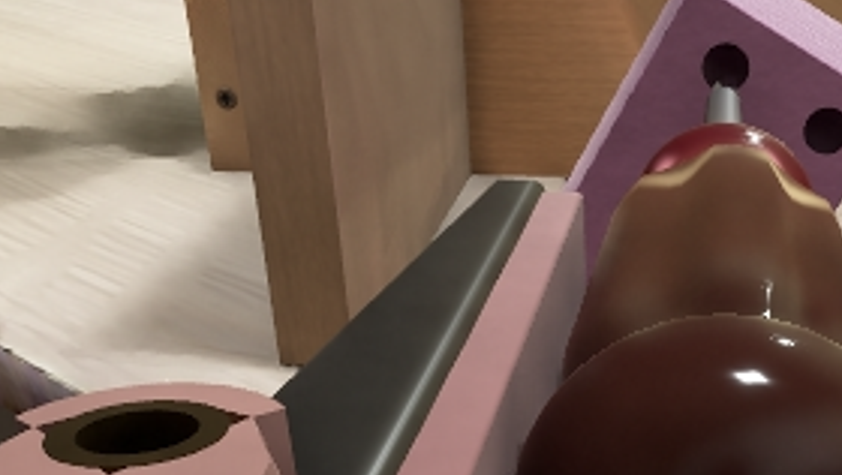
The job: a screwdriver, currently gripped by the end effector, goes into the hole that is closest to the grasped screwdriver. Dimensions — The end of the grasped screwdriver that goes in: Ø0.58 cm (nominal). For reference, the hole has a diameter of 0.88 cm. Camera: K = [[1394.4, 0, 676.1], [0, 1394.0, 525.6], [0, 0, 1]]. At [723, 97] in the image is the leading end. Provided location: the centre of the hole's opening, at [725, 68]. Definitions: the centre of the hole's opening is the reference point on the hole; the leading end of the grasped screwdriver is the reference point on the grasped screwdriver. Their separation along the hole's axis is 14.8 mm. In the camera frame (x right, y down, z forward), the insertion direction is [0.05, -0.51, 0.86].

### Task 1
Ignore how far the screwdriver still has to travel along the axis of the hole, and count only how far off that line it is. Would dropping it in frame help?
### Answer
No
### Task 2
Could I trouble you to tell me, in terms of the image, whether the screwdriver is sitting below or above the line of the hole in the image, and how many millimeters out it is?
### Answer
Below, 1.9 mm
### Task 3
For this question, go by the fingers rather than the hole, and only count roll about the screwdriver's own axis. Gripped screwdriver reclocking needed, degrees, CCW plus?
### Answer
+22°
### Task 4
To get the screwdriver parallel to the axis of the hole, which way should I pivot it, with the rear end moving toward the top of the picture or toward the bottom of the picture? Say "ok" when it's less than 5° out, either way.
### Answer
down
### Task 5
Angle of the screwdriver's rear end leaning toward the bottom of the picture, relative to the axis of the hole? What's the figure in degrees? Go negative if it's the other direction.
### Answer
-6
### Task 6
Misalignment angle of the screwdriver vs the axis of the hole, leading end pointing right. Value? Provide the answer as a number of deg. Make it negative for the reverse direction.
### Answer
-1
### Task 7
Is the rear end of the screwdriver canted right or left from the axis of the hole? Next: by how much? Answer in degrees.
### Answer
right, 1°
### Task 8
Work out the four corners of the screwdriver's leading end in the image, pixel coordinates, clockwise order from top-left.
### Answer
[716, 79], [740, 90], [730, 116], [705, 105]
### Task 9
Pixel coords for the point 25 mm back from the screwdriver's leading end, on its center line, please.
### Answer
[723, 117]
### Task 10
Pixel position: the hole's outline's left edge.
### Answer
[701, 67]
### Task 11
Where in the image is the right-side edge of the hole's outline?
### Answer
[749, 68]
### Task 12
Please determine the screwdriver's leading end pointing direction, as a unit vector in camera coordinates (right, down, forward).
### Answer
[0.03, -0.41, 0.91]
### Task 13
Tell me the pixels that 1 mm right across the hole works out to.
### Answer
5.4
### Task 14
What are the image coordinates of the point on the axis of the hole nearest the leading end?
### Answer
[724, 86]
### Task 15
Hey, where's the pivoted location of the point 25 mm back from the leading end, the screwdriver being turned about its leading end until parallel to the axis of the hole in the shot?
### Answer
[720, 135]
